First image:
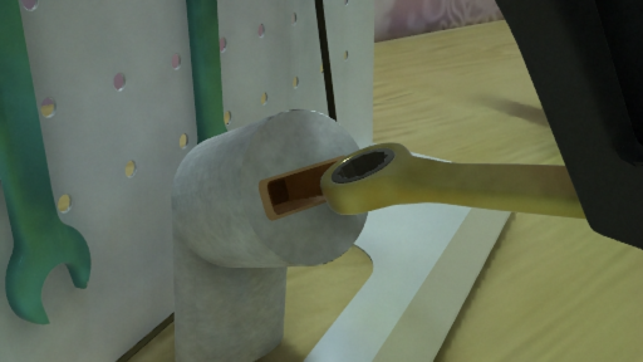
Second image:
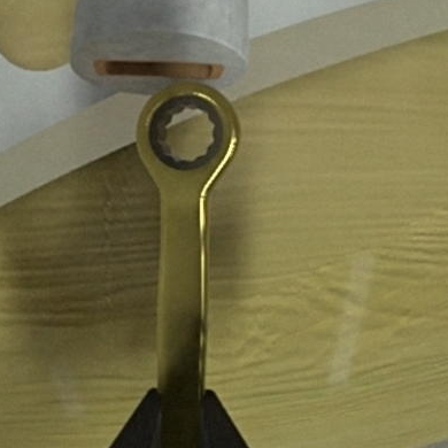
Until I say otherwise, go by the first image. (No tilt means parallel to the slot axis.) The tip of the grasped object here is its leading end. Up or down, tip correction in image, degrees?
Down 9°
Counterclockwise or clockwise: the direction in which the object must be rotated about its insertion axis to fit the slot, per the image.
clockwise
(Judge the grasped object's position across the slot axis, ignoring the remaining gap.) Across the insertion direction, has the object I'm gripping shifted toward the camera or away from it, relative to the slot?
It has shifted away from the camera.
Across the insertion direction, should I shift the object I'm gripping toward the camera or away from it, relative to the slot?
I should shift it toward the camera.
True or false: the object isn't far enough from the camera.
False
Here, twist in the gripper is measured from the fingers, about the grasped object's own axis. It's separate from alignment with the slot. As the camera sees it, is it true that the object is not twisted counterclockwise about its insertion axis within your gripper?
No
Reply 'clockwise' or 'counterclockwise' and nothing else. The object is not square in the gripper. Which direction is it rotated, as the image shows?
counterclockwise
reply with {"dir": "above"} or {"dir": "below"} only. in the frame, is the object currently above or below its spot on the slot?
{"dir": "above"}
